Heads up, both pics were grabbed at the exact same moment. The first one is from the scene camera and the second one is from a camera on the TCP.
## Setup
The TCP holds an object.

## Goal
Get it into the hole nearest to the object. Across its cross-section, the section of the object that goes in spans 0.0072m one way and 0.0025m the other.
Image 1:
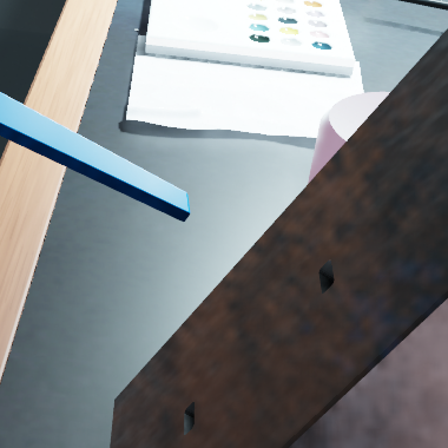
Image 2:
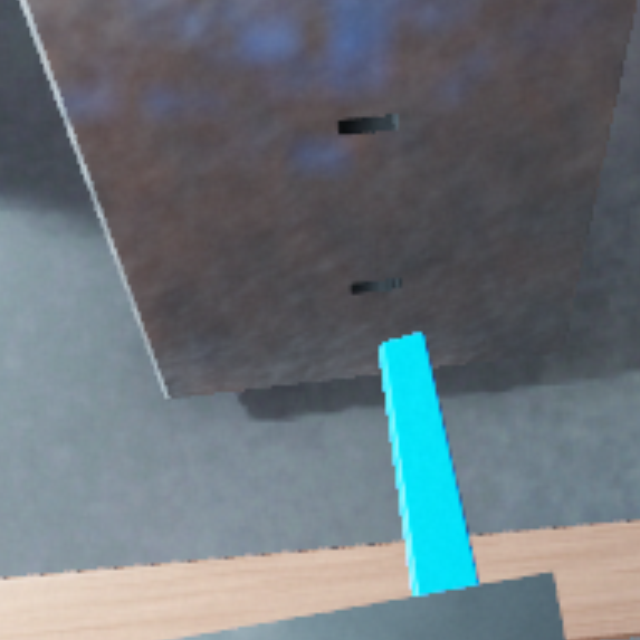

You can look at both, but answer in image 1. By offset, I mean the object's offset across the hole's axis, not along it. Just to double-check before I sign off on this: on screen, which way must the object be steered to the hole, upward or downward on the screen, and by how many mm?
Upward, 3.4 mm
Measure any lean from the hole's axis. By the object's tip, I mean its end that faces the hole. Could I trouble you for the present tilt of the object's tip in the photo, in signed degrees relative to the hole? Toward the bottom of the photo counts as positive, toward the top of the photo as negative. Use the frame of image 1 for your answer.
-6°
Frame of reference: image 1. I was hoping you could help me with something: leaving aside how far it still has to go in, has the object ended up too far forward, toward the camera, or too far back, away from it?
back
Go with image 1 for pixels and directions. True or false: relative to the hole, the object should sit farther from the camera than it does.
False
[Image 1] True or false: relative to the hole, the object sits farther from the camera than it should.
True
